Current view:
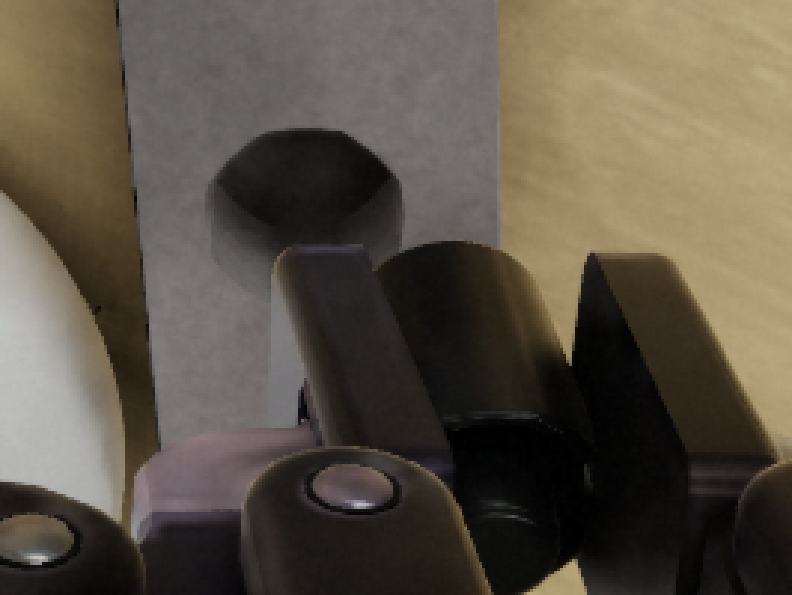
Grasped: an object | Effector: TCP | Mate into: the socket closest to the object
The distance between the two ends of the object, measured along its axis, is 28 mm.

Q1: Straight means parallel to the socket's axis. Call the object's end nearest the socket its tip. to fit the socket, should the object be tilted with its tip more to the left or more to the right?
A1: right
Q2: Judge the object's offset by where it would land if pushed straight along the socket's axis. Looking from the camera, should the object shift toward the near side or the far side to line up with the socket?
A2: Far side
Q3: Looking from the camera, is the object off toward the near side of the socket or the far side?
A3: Near side
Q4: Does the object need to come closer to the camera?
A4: No.
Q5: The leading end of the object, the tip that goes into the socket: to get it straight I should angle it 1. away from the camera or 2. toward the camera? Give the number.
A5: 1
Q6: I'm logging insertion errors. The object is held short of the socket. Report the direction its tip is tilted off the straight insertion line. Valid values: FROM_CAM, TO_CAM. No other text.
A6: TO_CAM
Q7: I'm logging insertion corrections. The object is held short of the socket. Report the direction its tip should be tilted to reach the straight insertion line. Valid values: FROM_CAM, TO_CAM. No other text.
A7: FROM_CAM
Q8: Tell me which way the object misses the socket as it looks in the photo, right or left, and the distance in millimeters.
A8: Right, 11 millimeters
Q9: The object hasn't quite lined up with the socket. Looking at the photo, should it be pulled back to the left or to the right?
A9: It should be pulled back to the left.
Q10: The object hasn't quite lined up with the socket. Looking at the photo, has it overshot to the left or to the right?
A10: It has overshot to the right.
